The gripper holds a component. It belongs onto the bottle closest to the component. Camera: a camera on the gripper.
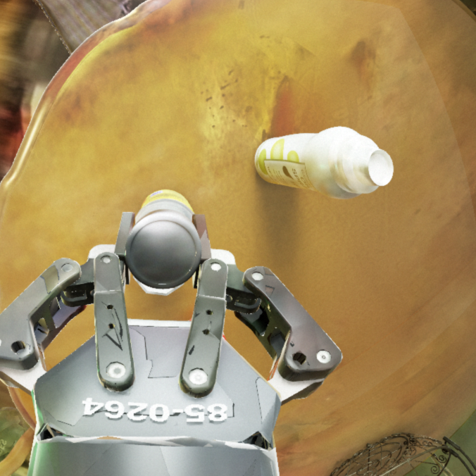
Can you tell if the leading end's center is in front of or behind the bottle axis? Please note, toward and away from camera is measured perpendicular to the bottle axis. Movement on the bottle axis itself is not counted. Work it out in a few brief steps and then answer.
Leading end at [163, 243], bottle at [159, 271]
Gap along the axis ≈ 9.8 mm
Pushed straight on, it lands at [164, 238]
Its miss has a component of 33.3 px toward the viewer
Scale that way ≈ 1.76 px/mm
Offset = 33.3 / 1.76 = 18.9 mm
Answer: in front
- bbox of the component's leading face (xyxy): [129, 208, 198, 275]
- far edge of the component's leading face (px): [161, 276]
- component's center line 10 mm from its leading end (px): [163, 248]
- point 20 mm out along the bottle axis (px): [158, 285]
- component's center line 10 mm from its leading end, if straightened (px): [163, 248]
